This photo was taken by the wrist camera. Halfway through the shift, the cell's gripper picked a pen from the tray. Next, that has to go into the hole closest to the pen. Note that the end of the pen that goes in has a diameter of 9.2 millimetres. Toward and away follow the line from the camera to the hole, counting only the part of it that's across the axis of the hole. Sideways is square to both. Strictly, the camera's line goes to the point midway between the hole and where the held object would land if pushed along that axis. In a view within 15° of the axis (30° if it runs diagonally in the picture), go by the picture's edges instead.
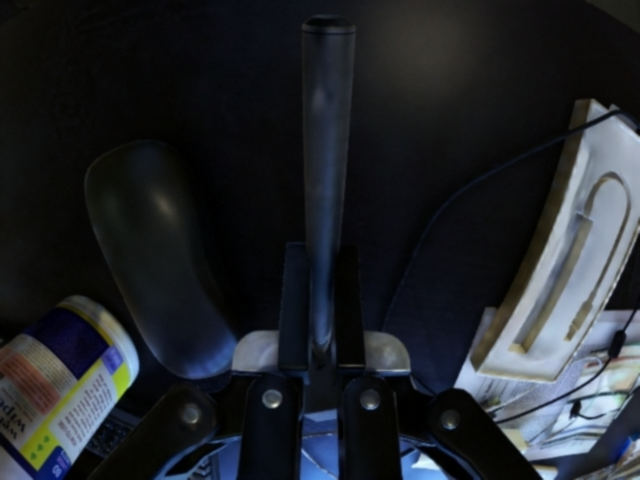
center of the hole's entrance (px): x=315, y=359
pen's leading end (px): x=319, y=352
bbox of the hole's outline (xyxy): [304, 348, 327, 370]
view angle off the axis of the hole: 18°
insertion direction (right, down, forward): [0.15, 0.60, 0.79]
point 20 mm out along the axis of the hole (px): x=308, y=346
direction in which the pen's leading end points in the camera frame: [-0.01, 0.68, 0.74]
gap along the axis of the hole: 3 mm
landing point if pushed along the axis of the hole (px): x=320, y=354
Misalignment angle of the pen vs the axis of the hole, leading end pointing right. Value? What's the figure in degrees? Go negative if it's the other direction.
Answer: -11
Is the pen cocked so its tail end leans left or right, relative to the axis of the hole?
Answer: right
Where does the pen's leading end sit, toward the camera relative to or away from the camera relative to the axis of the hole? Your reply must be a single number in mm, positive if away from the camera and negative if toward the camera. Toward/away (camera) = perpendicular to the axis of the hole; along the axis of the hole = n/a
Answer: 1
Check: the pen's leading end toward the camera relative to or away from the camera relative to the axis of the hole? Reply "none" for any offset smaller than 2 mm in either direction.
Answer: none
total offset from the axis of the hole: 3 mm
